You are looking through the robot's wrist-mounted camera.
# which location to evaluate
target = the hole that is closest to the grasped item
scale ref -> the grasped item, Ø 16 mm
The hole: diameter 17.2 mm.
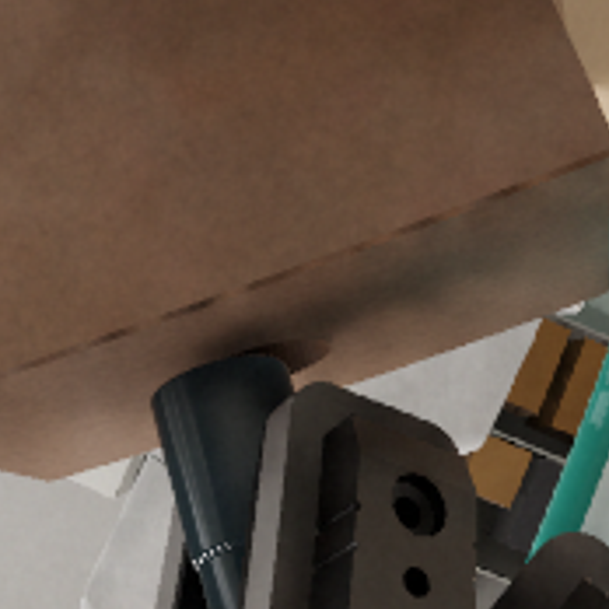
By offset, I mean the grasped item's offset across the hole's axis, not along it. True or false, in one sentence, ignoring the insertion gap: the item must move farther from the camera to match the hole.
True, it must move farther from the camera.
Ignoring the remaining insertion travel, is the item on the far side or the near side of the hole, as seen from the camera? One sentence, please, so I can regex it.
It is on the near side.
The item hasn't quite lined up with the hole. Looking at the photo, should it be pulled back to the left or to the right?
It should be pulled back to the right.
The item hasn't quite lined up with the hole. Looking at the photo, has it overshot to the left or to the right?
It has overshot to the left.
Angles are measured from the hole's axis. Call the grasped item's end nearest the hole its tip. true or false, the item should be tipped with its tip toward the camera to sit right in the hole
true
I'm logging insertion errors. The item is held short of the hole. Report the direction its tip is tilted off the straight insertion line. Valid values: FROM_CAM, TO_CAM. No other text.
FROM_CAM
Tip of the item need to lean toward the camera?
Yes
